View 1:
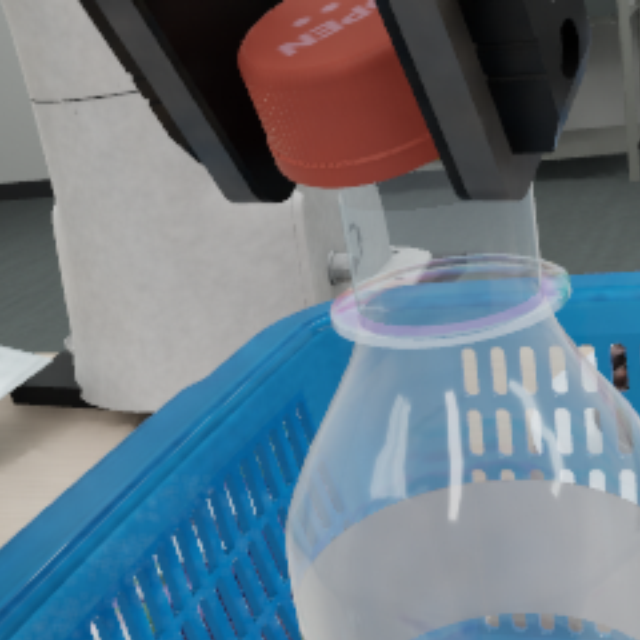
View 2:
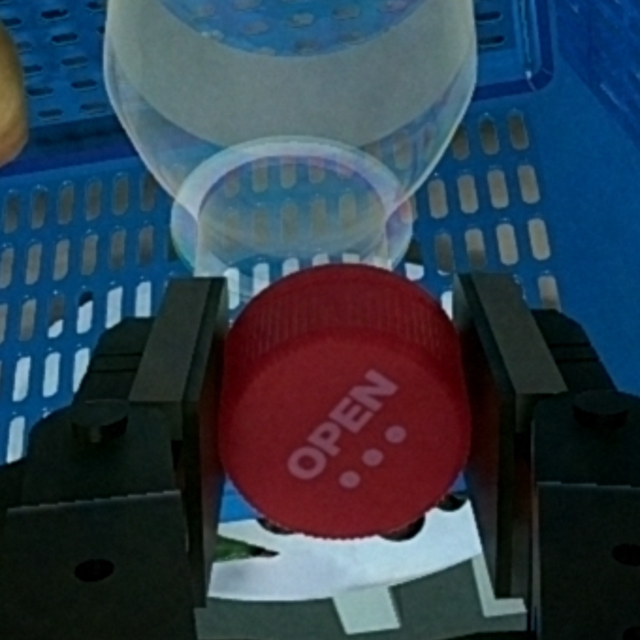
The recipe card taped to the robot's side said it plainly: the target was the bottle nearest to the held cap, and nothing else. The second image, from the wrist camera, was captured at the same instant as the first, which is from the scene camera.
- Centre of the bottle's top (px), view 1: [448, 291]
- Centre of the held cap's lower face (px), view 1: [382, 122]
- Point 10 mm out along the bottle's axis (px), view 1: [438, 218]
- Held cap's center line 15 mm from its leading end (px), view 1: [344, 13]
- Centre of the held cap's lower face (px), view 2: [342, 368]
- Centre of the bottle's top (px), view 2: [292, 231]
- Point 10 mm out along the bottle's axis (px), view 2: [292, 288]
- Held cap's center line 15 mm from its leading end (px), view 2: [345, 444]
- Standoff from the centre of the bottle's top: 23 mm
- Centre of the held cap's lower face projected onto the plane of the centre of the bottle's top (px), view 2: [337, 229]
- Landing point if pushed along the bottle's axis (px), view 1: [408, 290]

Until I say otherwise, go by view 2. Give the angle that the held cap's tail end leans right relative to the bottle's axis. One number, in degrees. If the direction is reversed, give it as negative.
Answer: 0

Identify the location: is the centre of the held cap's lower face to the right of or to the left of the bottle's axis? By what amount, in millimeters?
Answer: Right, 6 mm

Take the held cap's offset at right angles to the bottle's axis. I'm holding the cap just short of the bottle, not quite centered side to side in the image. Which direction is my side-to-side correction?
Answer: Leftward.

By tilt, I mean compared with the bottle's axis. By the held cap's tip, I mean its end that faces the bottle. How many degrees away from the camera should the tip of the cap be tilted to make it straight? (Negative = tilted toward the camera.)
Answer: -20°

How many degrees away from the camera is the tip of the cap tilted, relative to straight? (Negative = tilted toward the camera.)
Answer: 20°

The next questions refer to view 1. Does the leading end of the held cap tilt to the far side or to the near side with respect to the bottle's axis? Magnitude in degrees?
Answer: Far side, 18 degrees
